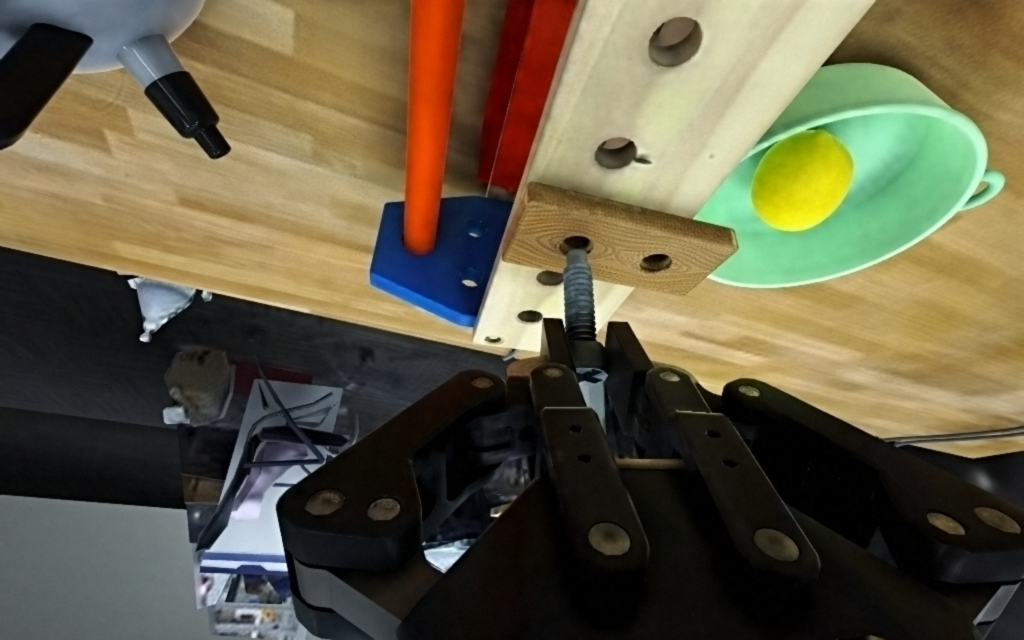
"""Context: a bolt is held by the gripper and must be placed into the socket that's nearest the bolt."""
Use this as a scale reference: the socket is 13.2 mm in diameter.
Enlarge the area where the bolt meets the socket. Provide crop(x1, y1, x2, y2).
crop(500, 210, 630, 340)
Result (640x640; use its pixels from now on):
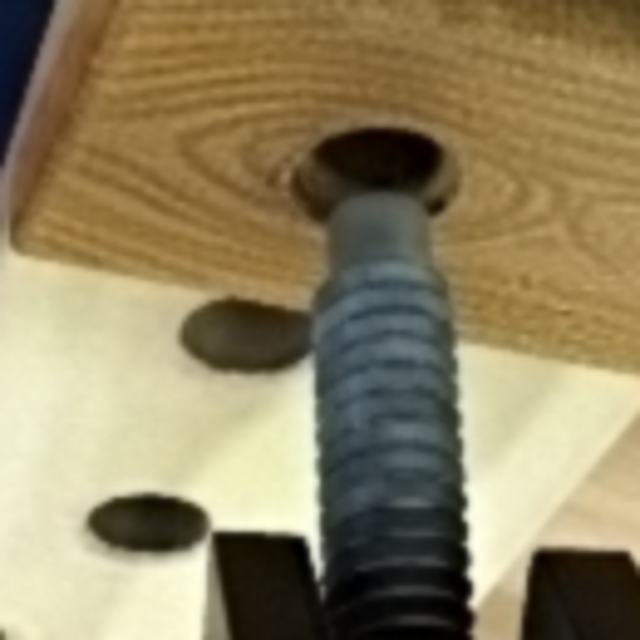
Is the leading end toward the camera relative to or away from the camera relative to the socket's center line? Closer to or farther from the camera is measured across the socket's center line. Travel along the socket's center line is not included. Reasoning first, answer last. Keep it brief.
Leading end at (377, 219), socket at (375, 181)
Gap along the axis ≈ 5.5 mm
Pushed straight in, it lands at (376, 164)
Its miss has a component of 17.1 px toward the camera
Scale that way ≈ 7.45 px/mm
Offset = 17.1 / 7.45 = 2.3 mm
Answer: Toward
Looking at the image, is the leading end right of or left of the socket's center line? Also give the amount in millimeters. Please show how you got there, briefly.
Leading end at (377, 219), socket at (375, 181)
Gap along the axis ≈ 5.5 mm
Pushed straight in, it lands at (376, 164)
Its miss has a component of 1.5 px right
Scale that way ≈ 12.26 px/mm
Offset = 1.5 / 12.26 = 0.1 mm
Answer: Right, 0.1 mm
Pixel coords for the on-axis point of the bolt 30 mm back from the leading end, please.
(394, 546)
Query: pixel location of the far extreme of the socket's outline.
(376, 229)
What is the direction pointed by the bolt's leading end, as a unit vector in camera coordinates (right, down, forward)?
[0.02, -0.88, 0.48]
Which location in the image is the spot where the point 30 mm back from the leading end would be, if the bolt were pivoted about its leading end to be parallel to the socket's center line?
(387, 545)
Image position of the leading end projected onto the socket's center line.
(376, 236)
